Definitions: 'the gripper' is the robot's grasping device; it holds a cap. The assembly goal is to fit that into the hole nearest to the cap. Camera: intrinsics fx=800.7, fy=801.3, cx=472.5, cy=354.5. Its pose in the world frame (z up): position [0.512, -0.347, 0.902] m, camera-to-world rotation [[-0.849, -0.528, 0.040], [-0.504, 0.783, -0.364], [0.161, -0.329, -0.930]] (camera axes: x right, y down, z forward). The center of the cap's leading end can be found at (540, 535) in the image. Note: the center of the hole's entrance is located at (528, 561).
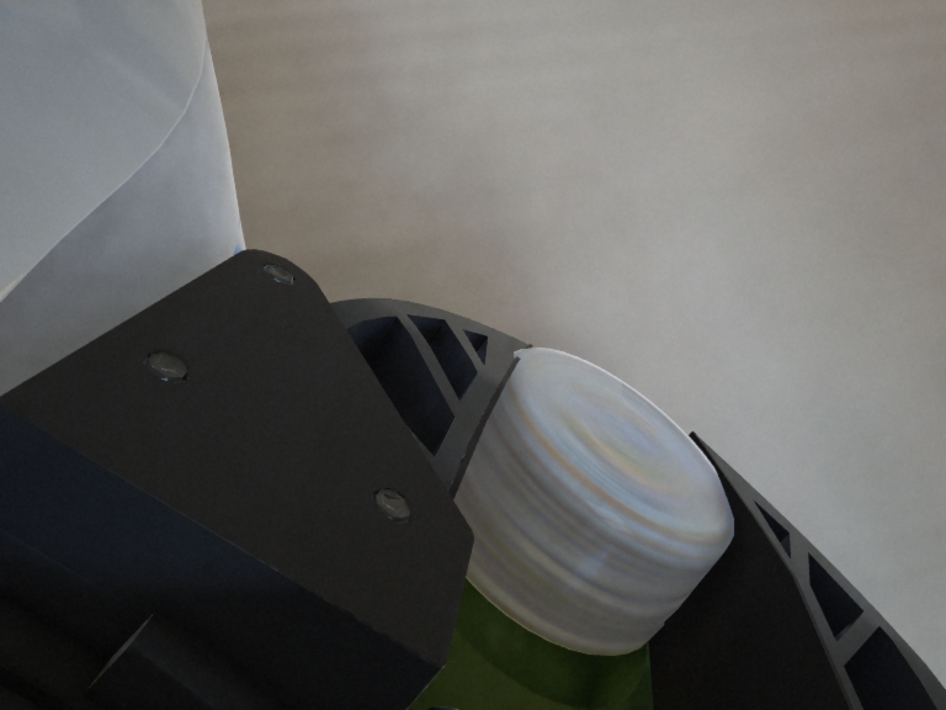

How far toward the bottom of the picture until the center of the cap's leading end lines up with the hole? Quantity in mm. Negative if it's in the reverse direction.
1.5
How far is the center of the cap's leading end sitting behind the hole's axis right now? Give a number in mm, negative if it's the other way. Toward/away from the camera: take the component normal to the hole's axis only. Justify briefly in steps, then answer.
Leading end at (540, 535), hole at (528, 561)
Gap along the axis ≈ 3.3 mm
Pushed straight in, it lands at (526, 548)
Its miss has a component of 7.1 px away from the viewer
Scale that way ≈ 3.66 px/mm
Offset = 7.1 / 3.66 = 1.9 mm
So: 1.9
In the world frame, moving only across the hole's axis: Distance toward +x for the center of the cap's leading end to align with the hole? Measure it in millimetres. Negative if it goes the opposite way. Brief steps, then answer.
Move toward the bottom of the picture ≈ 1.5 mm, along [-0.96, 0.28, 0.09]
Move away from the viewer ≈ -1.9 mm, along [-0.26, -0.67, -0.70]
x: 1.5 × -0.96 + -1.9 × -0.26 = -0.9 mm
So: -0.9
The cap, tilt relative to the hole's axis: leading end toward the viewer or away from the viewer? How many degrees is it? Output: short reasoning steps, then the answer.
Leading end at (540, 535)
20 mm back along its center line: (621, 438)
If it were straight, that would be at (630, 445)
The difference has a component of 0.4 px toward the viewer
At about 2.74 px/mm, that's 0.4 / 2.74 = 0.1 mm
Its back end leans asin(0.1 / 20) = 0° that way
So: 0 degrees
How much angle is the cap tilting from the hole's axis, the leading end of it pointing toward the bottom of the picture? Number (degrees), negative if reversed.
5
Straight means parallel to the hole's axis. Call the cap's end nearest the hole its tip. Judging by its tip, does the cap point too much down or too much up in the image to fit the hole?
down
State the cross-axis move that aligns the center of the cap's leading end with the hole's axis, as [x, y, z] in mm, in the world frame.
[-1.0, 1.7, 1.5]
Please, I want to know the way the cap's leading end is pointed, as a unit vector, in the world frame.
[0.06, 0.70, -0.71]
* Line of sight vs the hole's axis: 58 degrees
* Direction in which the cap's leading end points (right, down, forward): [-0.52, 0.75, 0.40]
